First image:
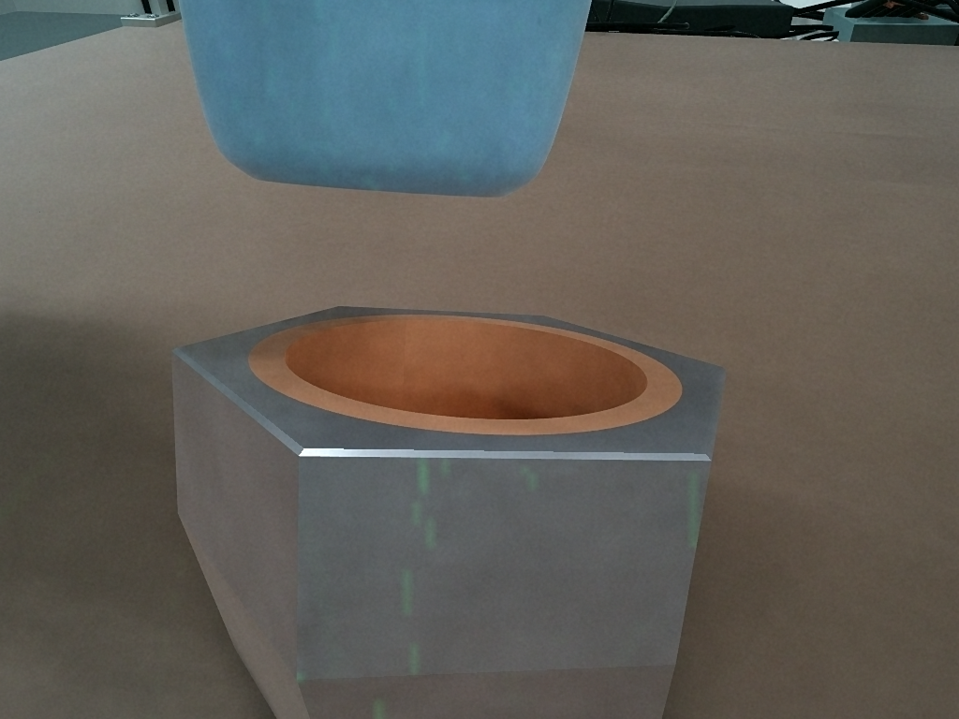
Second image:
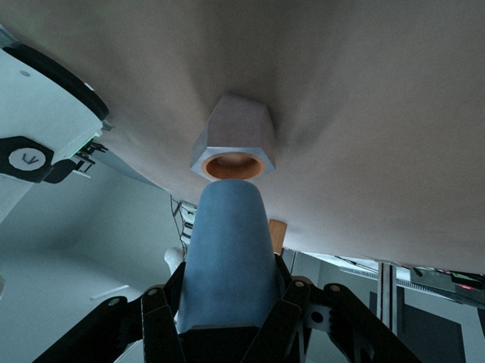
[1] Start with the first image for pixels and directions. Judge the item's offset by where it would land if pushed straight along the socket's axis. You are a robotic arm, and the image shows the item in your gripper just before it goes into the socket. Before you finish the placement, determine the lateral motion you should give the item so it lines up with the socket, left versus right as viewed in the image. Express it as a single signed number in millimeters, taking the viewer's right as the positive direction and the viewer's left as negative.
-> +17.2 mm
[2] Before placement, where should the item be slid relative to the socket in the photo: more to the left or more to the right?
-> It should be slid more to the right.
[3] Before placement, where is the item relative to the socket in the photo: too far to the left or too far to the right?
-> It's too far to the left.
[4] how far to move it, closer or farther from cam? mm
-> closer, 4.3 mm
